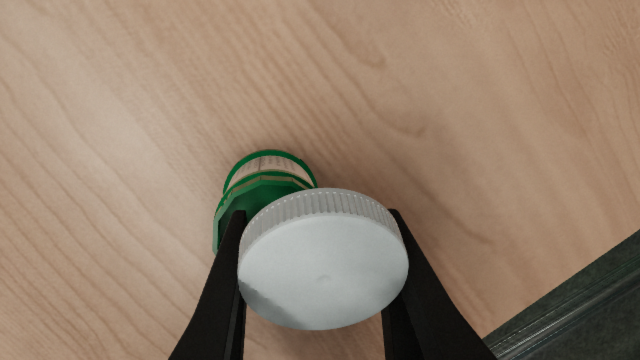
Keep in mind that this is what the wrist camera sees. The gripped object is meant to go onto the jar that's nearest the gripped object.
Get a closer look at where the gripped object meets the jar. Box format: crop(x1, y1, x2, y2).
crop(80, 40, 400, 360)
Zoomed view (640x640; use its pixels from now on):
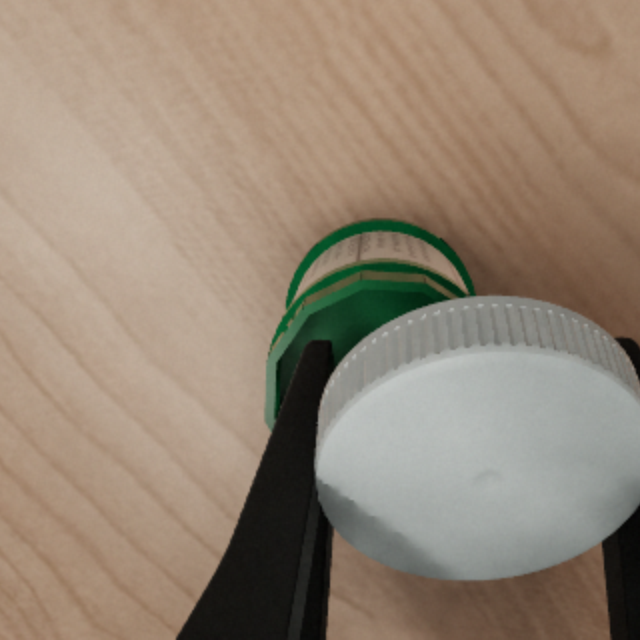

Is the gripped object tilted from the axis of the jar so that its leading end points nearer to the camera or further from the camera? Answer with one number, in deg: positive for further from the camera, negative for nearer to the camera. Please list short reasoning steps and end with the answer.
If it were straight, the gripped object would be seen about 24° from end-on
It's seen about 47° from end-on
Its tail end leans 47 - 24 = 23° further from the camera, so its leading end points nearer to the camera
Answer: -23

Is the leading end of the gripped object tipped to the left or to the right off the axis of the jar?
right

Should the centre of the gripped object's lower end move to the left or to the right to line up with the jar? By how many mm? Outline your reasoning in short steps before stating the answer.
Leading end at (482, 424), jar at (385, 395)
Gap along the axis ≈ 16.0 mm
Pushed straight on, it lands at (467, 381)
Its miss has a component of 83.1 px to the right
Scale that way ≈ 6.83 px/mm
Offset = 83.1 / 6.83 = 12.2 mm
Answer: 12.2 mm left

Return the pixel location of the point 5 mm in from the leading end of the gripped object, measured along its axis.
(485, 454)

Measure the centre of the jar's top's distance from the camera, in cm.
11.4 cm

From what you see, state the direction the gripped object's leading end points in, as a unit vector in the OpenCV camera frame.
[-0.09, -0.58, 0.81]

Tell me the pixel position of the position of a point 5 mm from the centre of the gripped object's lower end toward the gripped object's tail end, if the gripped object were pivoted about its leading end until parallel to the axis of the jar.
(487, 441)

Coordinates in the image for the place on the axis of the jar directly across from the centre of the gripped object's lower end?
(387, 441)
